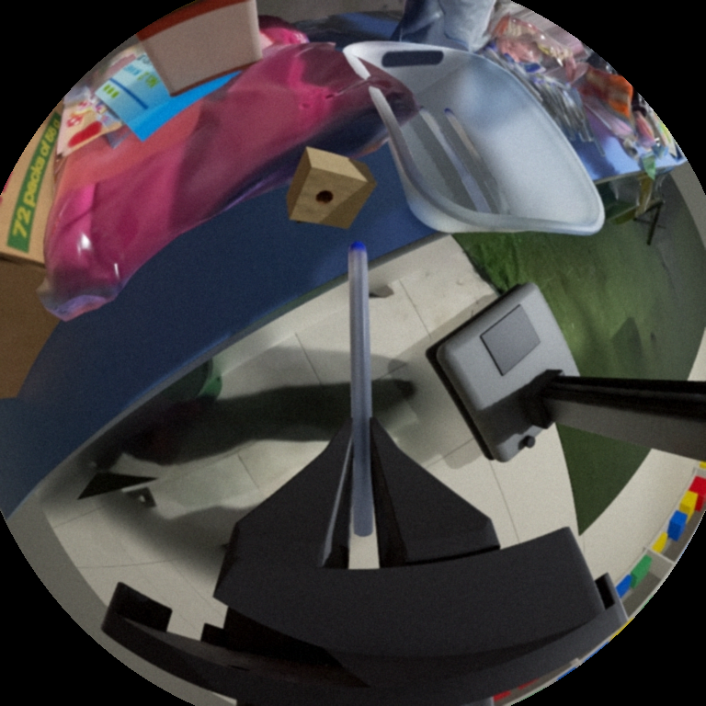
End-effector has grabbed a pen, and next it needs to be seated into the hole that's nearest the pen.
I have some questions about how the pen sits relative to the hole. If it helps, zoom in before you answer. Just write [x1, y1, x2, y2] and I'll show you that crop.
[260, 160, 410, 310]
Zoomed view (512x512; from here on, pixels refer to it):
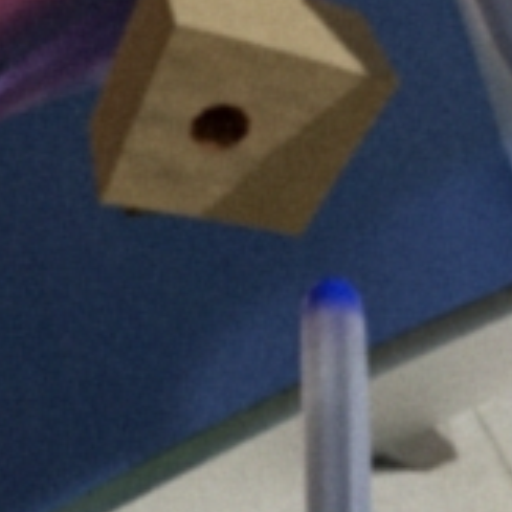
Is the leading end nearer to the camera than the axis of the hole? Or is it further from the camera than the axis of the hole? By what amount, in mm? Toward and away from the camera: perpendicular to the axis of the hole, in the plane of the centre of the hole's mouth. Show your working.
Leading end at (331, 287), hole at (220, 127)
Gap along the axis ≈ 35.3 mm
Pushed straight in, it lands at (282, 142)
Its miss has a component of 32.3 px further from the camera
Scale that way ≈ 4.55 px/mm
Offset = 32.3 / 4.55 = 7.1 mm
So: Further, 7.1 mm
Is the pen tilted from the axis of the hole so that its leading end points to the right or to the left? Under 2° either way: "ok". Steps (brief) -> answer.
Leading end at (331, 287)
30 mm back along its center line: (337, 485)
If it were straight, that would be at (386, 456)
The difference has a component of 54.4 px to the left
At about 7.62 px/mm, that's 54.4 / 7.62 = 7.1 mm
Its tail end leans asin(7.1 / 30) = 14° that way, so its leading end points to the right
So: Right
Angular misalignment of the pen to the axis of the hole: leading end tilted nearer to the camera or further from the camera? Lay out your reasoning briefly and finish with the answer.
If it were straight, the pen would be seen about 49° from end-on
It's seen about 63° from end-on
Its tail end leans 63 - 49 = 14° further from the camera, so its leading end points nearer to the camera
So: Nearer
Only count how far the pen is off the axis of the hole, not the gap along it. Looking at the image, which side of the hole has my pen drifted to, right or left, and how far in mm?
Right, 8.9 mm
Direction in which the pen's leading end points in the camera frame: [-0.02, -1.00, 0.07]
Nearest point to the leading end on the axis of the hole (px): (260, 273)
